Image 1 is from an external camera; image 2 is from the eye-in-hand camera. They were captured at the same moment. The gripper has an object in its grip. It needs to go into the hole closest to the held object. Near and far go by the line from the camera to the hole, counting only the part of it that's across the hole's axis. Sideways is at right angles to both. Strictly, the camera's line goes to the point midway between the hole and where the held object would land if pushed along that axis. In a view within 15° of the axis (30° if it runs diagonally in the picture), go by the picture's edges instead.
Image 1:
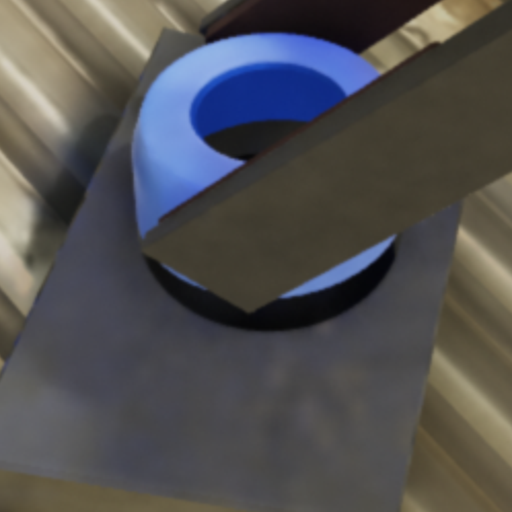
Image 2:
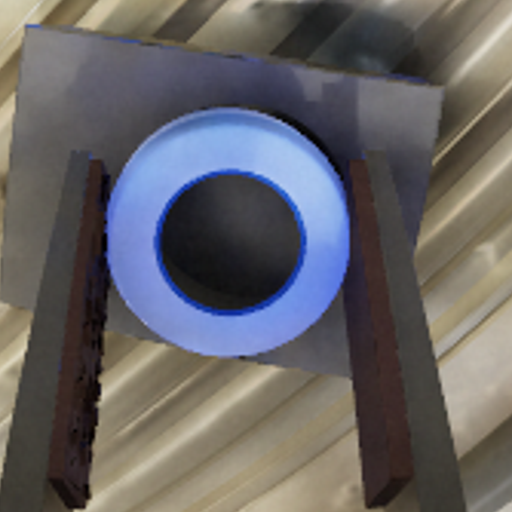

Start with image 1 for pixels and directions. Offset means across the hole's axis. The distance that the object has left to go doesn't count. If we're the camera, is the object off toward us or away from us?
toward us

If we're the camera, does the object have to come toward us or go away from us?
away from us

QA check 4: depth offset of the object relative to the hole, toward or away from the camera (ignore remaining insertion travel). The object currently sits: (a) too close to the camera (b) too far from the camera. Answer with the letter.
a

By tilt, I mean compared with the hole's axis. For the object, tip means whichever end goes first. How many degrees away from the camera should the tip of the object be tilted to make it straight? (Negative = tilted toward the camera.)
10.6°

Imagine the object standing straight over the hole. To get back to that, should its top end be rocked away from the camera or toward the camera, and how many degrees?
Toward the camera, 10.6 degrees.

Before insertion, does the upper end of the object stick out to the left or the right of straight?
left

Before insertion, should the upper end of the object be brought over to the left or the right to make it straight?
right
